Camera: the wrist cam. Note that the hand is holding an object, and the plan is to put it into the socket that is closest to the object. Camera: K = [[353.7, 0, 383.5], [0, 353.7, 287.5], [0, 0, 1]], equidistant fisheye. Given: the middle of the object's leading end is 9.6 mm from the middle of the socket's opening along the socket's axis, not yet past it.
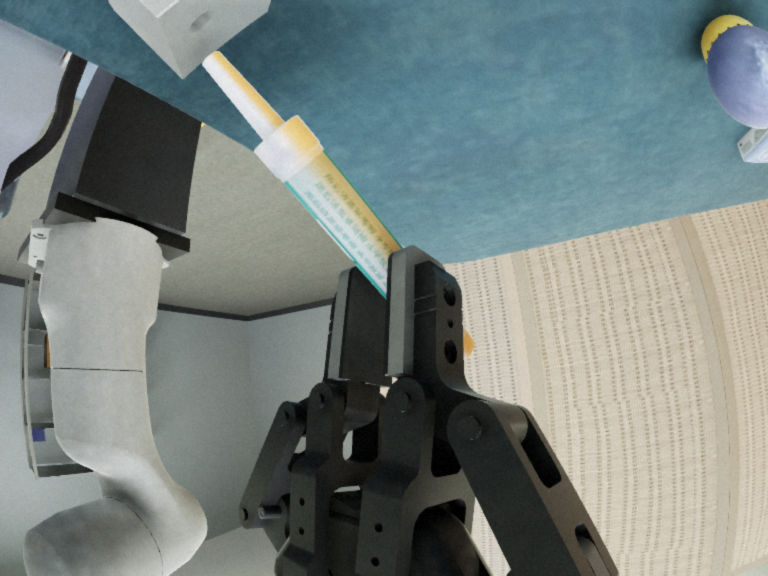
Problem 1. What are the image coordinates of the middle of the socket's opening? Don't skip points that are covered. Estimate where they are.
(200, 21)
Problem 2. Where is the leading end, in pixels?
(210, 58)
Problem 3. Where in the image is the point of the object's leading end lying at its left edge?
(202, 65)
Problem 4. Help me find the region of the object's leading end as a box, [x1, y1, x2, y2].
[202, 50, 219, 65]
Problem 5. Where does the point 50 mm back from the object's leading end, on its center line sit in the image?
(319, 184)
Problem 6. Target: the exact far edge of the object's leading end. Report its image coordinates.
(213, 60)
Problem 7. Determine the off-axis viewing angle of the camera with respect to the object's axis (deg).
71°
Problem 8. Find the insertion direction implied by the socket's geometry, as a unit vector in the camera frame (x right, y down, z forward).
[-0.61, -0.62, -0.50]
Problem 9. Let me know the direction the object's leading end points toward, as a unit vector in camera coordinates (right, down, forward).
[-0.58, -0.67, -0.46]
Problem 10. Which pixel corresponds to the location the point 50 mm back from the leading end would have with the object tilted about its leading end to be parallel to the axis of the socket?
(325, 177)
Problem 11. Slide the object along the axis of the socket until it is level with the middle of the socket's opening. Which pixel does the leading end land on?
(190, 37)
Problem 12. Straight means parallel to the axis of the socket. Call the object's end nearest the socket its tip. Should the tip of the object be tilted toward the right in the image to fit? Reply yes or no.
no
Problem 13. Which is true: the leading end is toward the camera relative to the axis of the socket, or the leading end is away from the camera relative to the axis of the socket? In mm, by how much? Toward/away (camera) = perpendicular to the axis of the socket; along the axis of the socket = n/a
Away, 4 mm
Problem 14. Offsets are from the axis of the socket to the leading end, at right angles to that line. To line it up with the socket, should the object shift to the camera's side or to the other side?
the camera's side
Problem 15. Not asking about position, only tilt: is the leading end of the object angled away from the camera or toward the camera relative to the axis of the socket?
Away
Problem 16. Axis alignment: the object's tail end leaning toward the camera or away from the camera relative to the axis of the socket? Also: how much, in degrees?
Toward, 3°
